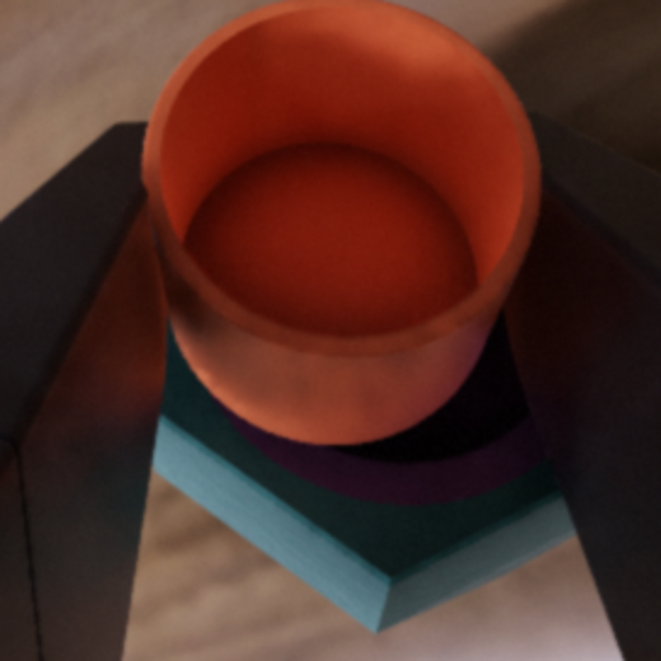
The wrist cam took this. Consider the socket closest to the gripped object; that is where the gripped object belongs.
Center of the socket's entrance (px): (391, 279)
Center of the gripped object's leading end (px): (325, 283)
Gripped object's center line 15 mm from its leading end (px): (333, 214)
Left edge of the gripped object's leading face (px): (168, 259)
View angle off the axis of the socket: 23 degrees
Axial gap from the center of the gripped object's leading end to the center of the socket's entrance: 1.6 mm
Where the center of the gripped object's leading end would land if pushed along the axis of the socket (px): (325, 290)

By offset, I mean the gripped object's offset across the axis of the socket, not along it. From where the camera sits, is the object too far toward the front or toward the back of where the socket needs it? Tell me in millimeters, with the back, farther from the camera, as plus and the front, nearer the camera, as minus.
-1.9 mm

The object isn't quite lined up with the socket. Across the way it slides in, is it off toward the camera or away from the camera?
toward

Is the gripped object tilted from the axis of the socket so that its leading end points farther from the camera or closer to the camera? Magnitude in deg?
2 degrees farther

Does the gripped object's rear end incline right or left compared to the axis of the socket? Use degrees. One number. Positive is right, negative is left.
1
